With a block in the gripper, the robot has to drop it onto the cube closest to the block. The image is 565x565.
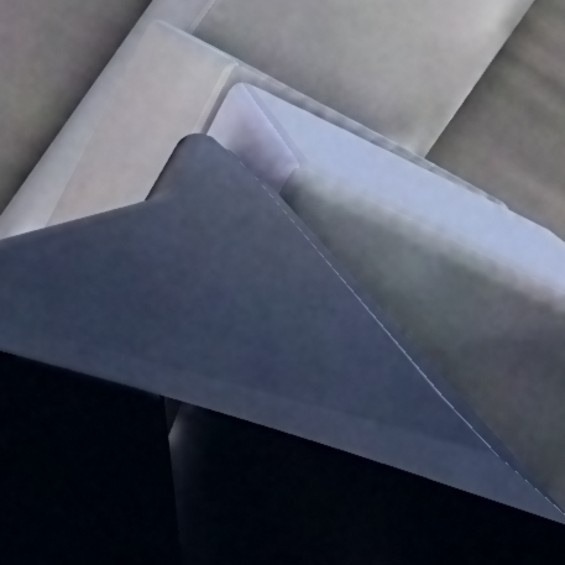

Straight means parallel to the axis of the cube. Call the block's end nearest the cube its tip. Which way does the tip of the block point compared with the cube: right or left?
Right
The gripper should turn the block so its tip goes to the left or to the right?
So the tip goes to the left.
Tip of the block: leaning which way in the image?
Right
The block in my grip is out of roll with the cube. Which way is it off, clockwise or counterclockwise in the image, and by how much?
Counterclockwise, by 2°.
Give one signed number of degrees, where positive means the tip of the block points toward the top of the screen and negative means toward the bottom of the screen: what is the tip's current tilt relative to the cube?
-2
